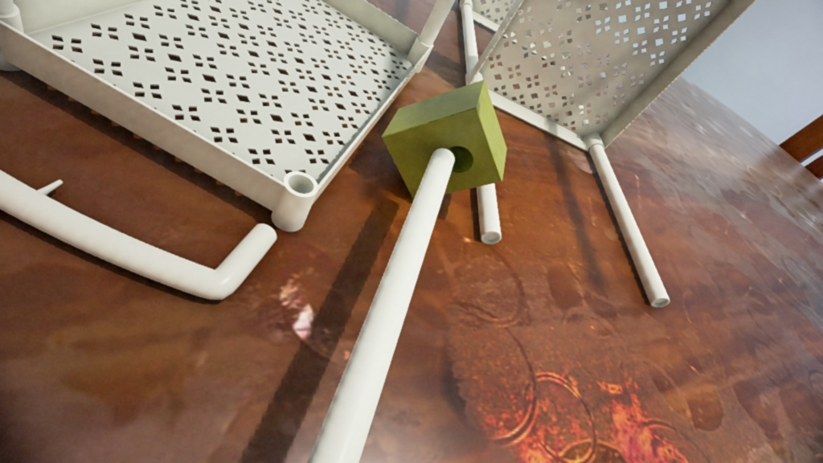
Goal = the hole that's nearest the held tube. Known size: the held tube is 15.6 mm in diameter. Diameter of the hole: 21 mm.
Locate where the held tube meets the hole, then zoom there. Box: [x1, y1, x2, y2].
[380, 100, 500, 220]
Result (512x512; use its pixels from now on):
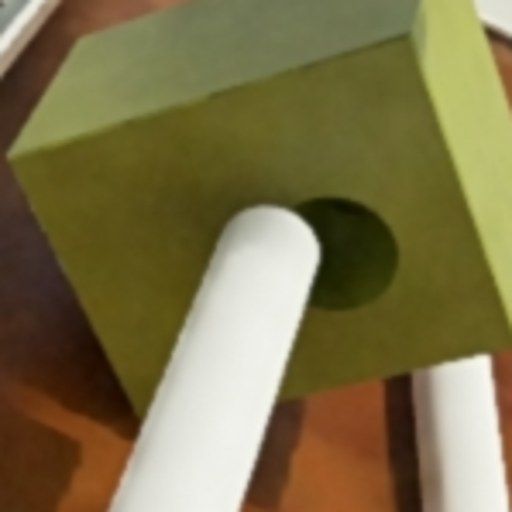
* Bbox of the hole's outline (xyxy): [268, 196, 398, 310]
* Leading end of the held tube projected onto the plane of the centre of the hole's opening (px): (278, 224)
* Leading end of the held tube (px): (269, 250)
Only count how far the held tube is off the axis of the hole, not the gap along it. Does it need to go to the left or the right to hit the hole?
right
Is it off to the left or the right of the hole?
left
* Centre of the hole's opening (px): (333, 255)
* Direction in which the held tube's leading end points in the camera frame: [0.24, -0.63, 0.74]
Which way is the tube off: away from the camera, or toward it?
toward
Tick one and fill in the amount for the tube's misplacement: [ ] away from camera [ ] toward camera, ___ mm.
Toward camera, 2.3 mm
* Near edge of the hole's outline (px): (352, 200)
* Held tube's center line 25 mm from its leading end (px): (238, 334)
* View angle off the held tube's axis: 31 degrees
